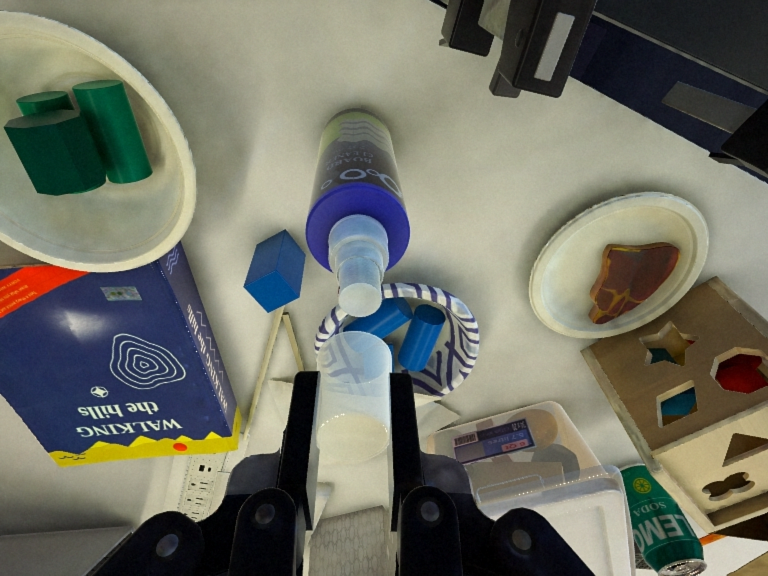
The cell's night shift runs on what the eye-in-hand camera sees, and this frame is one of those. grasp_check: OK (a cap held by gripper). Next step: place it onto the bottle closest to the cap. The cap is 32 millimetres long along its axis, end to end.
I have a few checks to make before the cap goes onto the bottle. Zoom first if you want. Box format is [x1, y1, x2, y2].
[190, 250, 440, 500]
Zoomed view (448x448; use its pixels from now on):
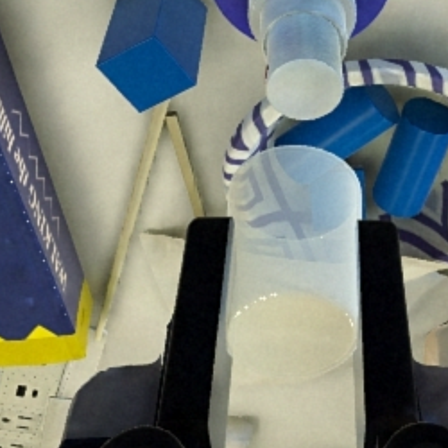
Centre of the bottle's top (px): (304, 91)
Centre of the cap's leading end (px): (295, 195)
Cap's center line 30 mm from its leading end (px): (291, 330)
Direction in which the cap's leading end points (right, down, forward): [-0.04, -0.57, 0.82]
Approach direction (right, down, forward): [-0.05, -0.59, 0.81]
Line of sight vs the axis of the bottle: 37.8 degrees
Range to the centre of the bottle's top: 17.8 cm
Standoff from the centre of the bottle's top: 33.4 mm
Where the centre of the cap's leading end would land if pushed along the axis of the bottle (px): (294, 85)

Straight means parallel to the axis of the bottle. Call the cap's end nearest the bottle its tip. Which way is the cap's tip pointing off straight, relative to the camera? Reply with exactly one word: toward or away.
away

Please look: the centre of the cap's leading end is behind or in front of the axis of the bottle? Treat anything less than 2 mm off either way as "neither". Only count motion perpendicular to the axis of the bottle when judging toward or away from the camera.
neither

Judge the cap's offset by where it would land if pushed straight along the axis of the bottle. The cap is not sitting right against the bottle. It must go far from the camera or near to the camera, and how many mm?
Far from the camera, by 1.6 mm.
